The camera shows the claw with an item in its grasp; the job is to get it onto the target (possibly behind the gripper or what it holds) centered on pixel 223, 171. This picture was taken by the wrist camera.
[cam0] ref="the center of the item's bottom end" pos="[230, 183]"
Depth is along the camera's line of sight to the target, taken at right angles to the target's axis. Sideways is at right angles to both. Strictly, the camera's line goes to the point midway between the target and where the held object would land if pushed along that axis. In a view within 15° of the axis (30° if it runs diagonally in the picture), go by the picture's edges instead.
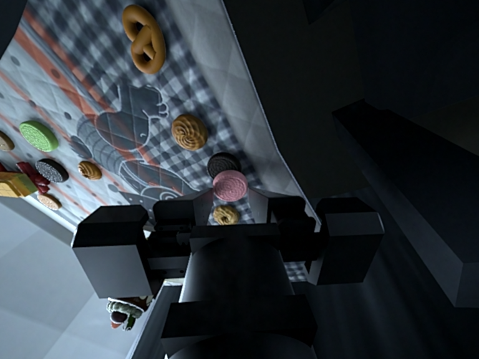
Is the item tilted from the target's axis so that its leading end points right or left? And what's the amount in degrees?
Left, 14°

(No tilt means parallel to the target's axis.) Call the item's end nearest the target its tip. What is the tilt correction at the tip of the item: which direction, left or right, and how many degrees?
Right, 14°

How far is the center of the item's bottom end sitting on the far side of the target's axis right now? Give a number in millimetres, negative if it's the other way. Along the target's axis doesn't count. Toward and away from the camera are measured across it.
6.3

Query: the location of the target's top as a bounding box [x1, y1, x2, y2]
[206, 156, 240, 185]

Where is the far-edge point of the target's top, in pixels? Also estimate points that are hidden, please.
[218, 183]

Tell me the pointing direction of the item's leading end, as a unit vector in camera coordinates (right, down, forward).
[-0.06, -0.60, 0.80]

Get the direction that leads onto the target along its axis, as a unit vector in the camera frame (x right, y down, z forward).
[0.19, -0.58, 0.79]

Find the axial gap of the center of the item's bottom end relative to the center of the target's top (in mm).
7.7 mm

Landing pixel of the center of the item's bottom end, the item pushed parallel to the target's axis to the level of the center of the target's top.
[231, 179]
